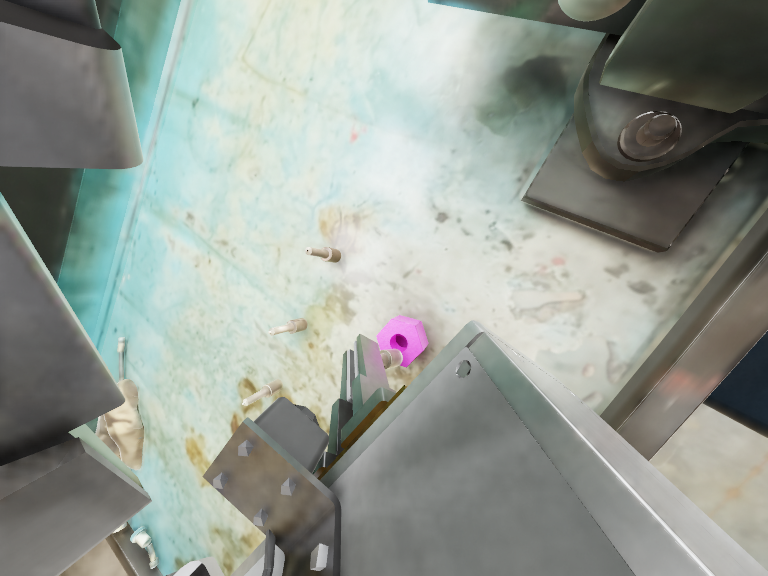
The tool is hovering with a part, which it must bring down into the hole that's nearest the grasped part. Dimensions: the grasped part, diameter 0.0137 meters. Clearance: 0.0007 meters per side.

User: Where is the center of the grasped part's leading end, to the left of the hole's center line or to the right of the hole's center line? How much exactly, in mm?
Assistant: 1 mm left

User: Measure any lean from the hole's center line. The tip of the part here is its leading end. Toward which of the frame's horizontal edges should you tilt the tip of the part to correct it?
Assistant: Toward the top edge

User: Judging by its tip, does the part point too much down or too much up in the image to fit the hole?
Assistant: down

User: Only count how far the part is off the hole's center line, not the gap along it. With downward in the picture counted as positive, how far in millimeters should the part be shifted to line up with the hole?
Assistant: -10 mm

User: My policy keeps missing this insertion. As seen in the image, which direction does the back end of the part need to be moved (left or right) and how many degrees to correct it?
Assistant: Right, 12.1 degrees

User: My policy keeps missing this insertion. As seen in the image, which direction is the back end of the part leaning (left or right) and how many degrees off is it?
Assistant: Left, 12.1 degrees

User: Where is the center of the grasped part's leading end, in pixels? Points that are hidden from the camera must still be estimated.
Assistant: (395, 357)

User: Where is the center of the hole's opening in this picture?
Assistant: (398, 343)

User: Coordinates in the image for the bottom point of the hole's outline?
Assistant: (398, 352)

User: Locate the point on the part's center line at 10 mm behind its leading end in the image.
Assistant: (388, 358)

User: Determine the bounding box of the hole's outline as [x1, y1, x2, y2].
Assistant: [389, 333, 407, 352]

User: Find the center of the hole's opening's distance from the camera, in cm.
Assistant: 20.2 cm

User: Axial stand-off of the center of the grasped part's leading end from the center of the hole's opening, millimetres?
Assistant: 6 mm
